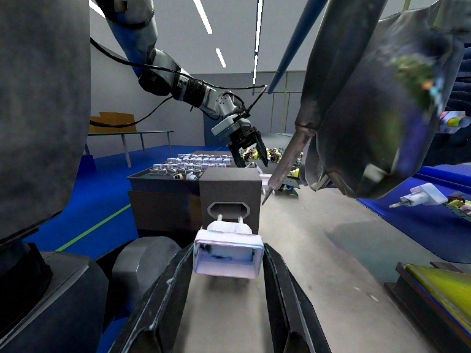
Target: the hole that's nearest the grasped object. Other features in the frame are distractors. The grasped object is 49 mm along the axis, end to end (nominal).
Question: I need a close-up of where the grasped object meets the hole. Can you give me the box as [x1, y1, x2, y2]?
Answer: [180, 190, 280, 290]
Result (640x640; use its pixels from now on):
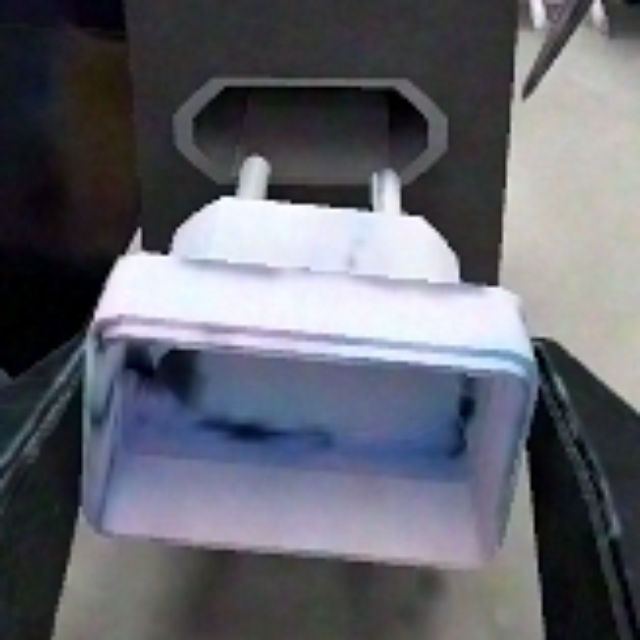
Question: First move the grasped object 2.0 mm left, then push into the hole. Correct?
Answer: Yes. It's already straight, so go ahead.
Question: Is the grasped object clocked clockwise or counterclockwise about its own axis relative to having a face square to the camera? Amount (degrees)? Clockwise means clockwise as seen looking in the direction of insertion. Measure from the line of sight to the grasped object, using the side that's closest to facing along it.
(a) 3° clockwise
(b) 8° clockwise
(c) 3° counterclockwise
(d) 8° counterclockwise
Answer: a
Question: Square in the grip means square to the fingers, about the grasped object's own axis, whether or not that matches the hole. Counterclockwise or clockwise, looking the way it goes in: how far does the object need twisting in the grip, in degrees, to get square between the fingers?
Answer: counterclockwise, 4 degrees
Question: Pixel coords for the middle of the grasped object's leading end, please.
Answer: (321, 167)
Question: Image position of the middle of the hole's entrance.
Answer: (310, 132)
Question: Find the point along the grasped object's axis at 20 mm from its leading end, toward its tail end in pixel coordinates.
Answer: (315, 259)
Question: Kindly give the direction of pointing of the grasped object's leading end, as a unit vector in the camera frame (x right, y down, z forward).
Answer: [0.00, -0.32, 0.95]
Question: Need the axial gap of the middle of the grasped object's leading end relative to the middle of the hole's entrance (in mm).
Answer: 9.4
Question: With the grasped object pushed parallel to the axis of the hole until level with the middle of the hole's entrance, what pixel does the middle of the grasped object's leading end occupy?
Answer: (323, 133)
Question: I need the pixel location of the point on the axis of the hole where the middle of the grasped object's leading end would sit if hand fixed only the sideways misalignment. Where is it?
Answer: (307, 167)
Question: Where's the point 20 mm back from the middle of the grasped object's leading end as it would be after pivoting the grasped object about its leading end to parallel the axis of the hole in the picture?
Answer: (314, 259)
